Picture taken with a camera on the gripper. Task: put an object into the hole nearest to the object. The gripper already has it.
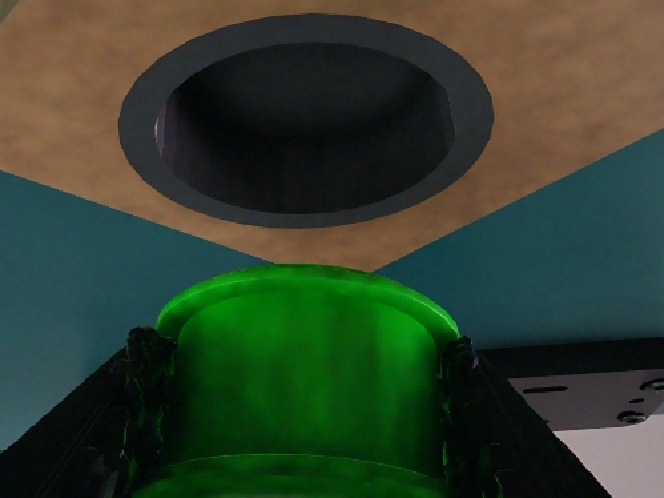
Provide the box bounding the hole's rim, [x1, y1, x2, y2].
[155, 41, 456, 214]
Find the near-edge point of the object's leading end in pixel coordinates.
(305, 253)
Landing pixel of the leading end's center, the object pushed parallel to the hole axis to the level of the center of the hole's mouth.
(302, 181)
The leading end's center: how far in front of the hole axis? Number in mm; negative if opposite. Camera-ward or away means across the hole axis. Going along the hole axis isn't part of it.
-9.4
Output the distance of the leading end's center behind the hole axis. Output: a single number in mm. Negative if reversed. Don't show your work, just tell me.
+9.4
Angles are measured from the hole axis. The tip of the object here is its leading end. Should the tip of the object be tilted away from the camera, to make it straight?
No
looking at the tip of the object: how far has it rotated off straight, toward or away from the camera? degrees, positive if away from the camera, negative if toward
+4°
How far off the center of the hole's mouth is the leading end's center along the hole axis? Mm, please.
19.8 mm
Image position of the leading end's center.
(307, 328)
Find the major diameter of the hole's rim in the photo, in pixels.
302
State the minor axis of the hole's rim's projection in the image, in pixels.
171
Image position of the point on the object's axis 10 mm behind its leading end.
(304, 415)
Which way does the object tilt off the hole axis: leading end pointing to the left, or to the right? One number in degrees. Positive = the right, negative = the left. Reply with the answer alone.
+4
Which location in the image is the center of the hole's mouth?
(307, 140)
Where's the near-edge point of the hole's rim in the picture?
(303, 41)
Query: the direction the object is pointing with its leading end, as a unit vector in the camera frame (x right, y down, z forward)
[0.04, -0.77, 0.64]
